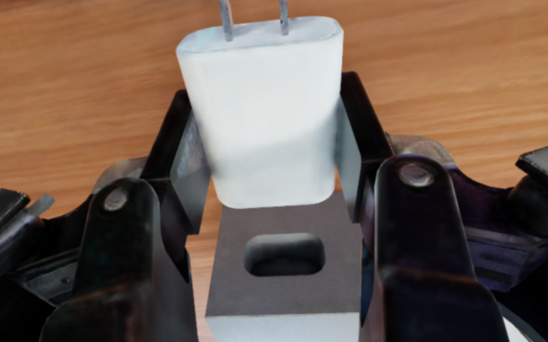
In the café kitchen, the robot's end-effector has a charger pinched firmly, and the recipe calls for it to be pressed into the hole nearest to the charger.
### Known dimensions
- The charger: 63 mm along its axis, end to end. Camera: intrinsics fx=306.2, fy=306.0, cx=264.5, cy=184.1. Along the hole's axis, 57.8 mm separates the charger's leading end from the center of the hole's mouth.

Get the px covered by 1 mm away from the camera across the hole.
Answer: 1.7
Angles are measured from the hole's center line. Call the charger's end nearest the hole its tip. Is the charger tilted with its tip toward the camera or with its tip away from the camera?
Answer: It's tilted 1.9° with its tip toward the camera.
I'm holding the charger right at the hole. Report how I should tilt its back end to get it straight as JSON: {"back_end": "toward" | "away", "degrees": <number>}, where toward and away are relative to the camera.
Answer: {"back_end": "toward", "degrees": 1.9}
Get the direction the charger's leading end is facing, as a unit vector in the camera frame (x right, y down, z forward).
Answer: [0.11, 0.75, 0.65]
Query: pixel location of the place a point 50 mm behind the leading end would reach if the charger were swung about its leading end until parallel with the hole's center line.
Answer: [258, 22]
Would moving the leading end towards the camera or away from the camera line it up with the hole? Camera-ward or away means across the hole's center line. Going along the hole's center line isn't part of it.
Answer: away
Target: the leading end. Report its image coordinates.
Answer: [275, 183]
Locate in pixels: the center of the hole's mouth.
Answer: [283, 253]
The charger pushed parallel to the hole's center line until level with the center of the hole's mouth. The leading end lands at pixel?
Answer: [284, 274]
